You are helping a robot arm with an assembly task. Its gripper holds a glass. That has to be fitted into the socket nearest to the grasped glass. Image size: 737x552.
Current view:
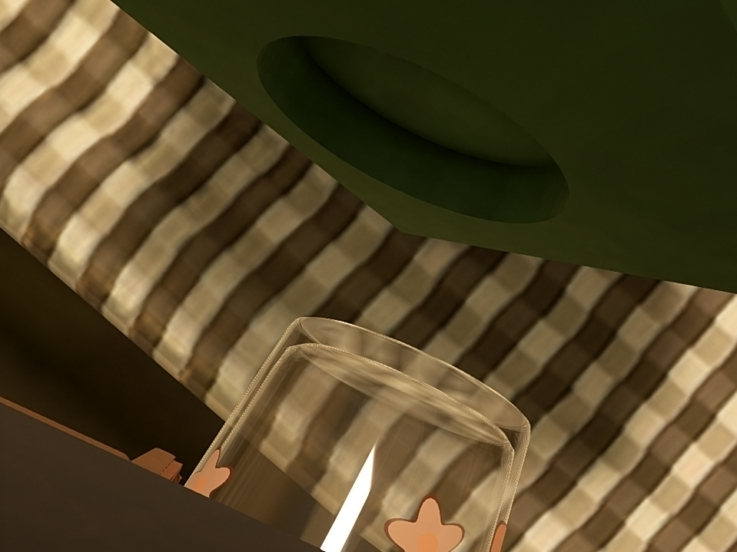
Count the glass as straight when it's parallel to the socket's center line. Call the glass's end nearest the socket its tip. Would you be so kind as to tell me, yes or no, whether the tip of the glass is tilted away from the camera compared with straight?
Yes

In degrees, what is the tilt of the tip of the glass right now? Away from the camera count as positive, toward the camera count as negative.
+5°

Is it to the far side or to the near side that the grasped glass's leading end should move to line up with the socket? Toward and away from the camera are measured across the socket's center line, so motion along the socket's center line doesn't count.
near side

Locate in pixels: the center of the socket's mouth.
x=409, y=141

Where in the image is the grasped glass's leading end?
x=411, y=373

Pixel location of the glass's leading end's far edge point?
x=396, y=390

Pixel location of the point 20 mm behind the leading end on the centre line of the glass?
x=371, y=463

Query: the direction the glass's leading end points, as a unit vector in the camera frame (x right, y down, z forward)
[0.41, -0.87, 0.28]

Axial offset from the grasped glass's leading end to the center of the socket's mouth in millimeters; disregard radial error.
34 mm

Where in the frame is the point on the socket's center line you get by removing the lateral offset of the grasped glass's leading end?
x=326, y=311

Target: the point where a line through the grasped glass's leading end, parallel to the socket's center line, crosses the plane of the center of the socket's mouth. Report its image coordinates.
x=476, y=230

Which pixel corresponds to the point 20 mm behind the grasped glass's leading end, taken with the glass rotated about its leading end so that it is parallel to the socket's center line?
x=370, y=463
